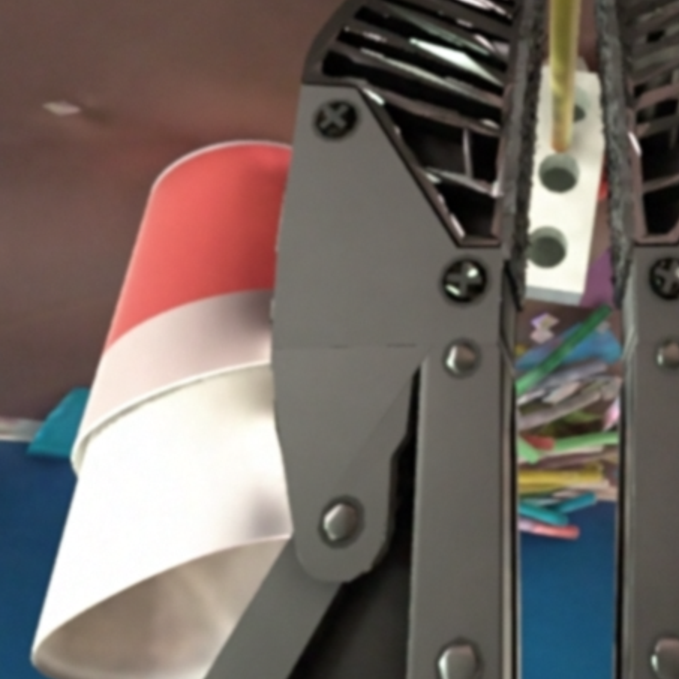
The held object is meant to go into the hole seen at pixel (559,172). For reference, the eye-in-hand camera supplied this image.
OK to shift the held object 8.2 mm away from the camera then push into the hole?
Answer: No. That move goes the wrong way. Swing the held object's tail end 7° towards the camera, pivoting on its leading end. Move the held object 8.2 mm towards the camera. Then push it straight in.
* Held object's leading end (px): (560,143)
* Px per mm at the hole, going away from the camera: 3.5
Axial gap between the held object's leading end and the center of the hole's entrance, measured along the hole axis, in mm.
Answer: Can't tell exactly from nearly end-on: roughly 0 to 11 mm. A look from the side would help.
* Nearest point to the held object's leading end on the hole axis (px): (559,172)
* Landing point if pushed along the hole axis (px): (560,144)
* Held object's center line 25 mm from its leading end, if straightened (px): (563,115)
